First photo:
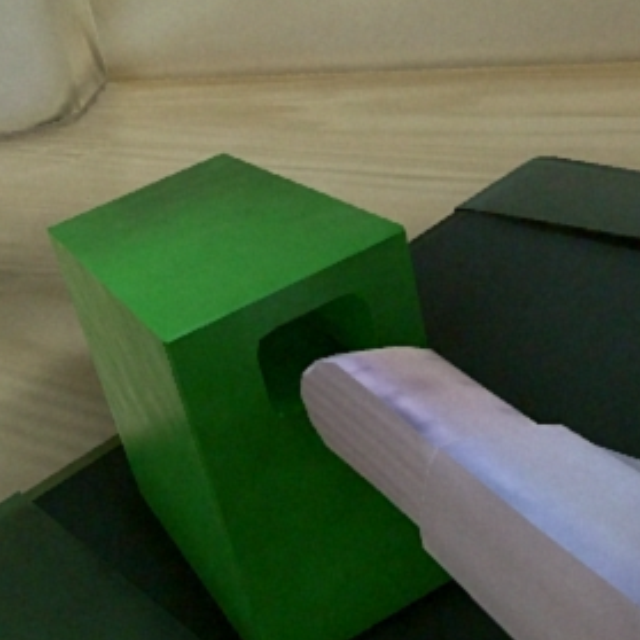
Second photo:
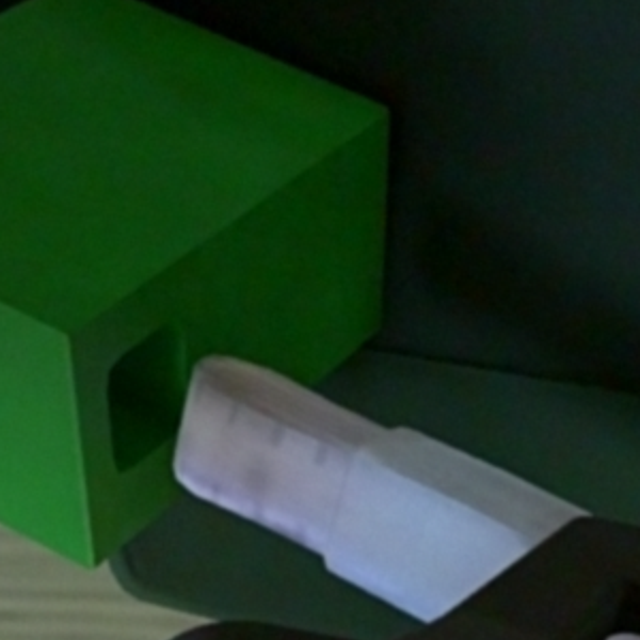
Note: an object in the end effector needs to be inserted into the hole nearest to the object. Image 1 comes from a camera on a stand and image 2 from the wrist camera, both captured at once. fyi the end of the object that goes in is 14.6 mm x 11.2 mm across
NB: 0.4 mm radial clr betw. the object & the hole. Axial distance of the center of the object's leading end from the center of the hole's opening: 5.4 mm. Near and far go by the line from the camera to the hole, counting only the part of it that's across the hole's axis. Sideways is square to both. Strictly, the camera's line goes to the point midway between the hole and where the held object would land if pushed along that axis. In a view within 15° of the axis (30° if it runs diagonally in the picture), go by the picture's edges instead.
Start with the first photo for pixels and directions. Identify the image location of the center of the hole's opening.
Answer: [319, 354]
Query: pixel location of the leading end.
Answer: [351, 376]
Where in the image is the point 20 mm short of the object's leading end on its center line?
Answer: [482, 478]
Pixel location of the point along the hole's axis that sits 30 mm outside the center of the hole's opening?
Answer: [523, 497]
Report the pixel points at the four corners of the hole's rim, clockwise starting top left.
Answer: [252, 339], [364, 284], [382, 368], [275, 423]
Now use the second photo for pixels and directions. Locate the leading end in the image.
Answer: [194, 412]
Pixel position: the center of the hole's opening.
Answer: [149, 396]
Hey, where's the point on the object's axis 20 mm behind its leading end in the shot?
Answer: [357, 492]
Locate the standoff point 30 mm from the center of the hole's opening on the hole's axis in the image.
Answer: [390, 514]
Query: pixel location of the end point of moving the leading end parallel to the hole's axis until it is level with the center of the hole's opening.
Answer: [151, 391]
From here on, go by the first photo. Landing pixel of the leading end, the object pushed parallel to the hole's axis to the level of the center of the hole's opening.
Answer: [323, 356]
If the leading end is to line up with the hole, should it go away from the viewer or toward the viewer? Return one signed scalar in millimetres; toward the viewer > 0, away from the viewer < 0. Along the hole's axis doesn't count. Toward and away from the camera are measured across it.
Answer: 0.6
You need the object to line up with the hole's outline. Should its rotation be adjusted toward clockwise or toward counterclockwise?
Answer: It should be adjusted toward counterclockwise.
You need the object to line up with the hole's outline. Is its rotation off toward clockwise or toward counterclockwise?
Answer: It's off toward clockwise.
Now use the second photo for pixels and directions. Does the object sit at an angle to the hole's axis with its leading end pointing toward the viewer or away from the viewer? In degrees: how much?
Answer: 2° toward
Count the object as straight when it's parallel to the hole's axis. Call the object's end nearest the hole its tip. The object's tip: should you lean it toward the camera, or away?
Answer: away
